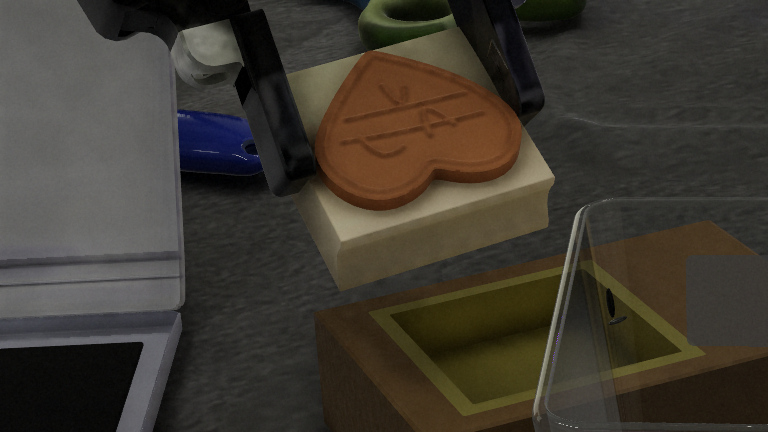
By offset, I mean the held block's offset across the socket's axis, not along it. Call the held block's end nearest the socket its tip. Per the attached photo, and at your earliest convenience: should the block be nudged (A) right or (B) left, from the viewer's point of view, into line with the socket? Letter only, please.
A
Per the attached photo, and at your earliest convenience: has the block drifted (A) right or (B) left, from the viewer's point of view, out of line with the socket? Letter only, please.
B
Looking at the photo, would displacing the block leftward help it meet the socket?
No
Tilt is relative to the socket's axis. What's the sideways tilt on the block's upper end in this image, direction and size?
Right, 6.0°
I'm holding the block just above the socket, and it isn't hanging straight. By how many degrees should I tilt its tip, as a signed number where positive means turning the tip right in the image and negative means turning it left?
6.0°
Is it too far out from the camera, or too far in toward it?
Too far out from the camera, 6.6 mm.
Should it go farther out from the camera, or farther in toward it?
Farther in toward the camera, 6.6 mm.
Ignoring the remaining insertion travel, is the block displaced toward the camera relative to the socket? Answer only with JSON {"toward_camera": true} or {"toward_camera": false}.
{"toward_camera": false}
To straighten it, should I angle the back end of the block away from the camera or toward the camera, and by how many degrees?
Away from the camera, 26.8 degrees
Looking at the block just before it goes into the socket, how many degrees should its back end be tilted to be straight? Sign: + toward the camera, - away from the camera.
-26.8°
